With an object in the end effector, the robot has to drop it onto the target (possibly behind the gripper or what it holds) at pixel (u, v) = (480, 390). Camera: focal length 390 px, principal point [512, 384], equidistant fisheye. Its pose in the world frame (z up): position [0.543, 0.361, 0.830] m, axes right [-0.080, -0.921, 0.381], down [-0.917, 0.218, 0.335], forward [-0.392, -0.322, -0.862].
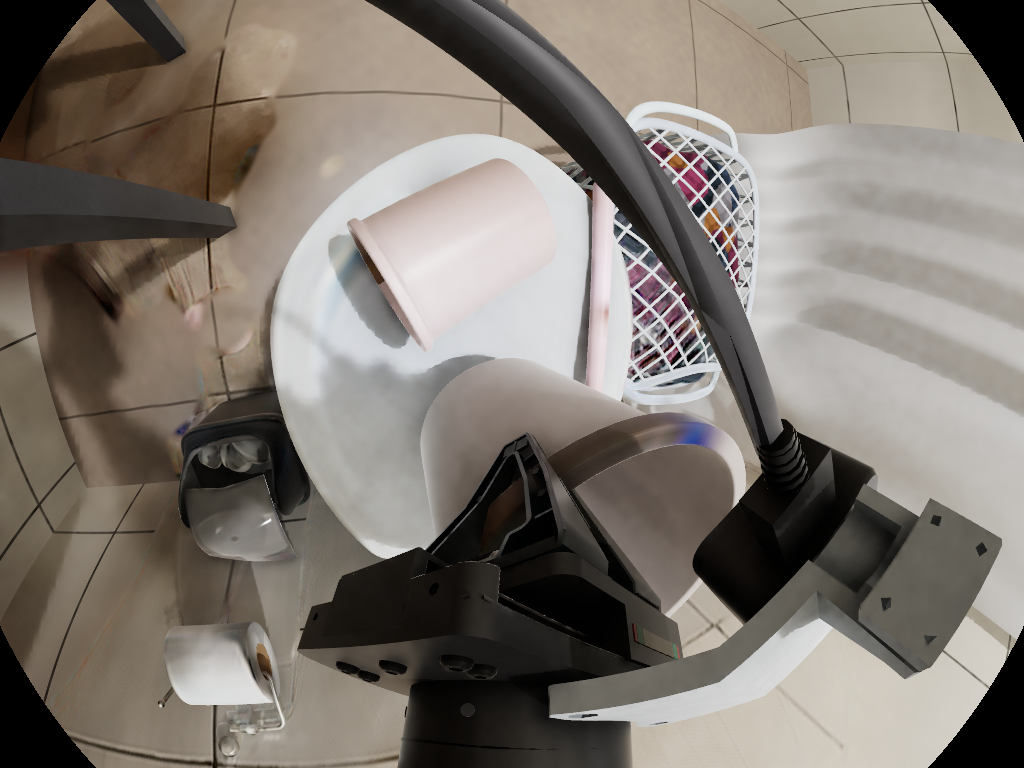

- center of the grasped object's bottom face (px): [501, 436]
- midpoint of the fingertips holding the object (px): [527, 450]
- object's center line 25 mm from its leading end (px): [512, 450]
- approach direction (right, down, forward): [-0.38, -0.33, 0.86]
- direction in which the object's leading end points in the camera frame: [-0.37, -0.35, 0.86]
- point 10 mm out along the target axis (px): [483, 394]
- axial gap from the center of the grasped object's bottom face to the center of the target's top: 55.3 mm
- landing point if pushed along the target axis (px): [480, 410]
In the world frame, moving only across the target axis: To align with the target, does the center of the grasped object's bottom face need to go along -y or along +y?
-y
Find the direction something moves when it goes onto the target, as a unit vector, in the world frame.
[0.00, 0.00, -1.00]
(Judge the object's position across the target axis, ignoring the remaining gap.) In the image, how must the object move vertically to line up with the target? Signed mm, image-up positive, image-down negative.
+20.1 mm
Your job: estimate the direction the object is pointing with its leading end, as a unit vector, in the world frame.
[0.01, -0.01, -1.00]
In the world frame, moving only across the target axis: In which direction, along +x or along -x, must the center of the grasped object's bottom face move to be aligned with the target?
+x
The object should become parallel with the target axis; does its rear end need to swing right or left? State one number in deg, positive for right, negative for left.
1
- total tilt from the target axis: 1°
